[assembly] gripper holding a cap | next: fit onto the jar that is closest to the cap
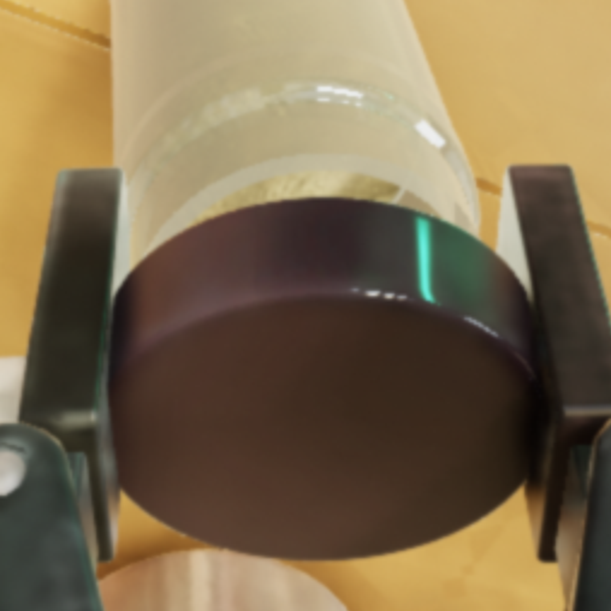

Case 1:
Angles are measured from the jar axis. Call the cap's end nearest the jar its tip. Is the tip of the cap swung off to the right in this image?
Yes.
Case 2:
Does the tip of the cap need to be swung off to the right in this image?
No.
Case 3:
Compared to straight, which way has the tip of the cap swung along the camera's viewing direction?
Toward the camera
